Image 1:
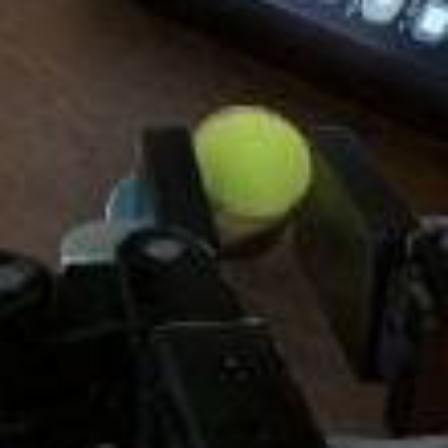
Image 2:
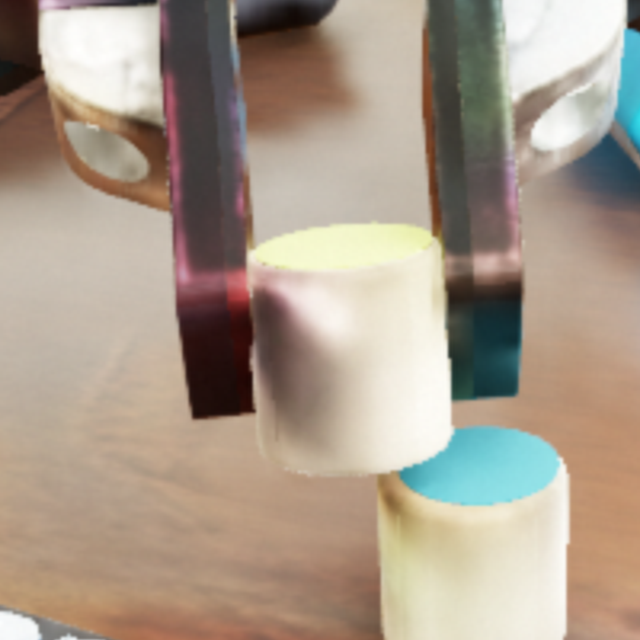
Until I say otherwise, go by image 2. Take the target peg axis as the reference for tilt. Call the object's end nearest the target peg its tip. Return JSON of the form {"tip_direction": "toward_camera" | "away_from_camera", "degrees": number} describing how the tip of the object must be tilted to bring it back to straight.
{"tip_direction": "away_from_camera", "degrees": 8}
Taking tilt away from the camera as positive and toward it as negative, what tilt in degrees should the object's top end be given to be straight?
-8°
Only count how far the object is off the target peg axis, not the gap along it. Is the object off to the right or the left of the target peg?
It's off to the left.
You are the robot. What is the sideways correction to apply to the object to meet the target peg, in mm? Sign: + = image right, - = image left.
+10.9 mm
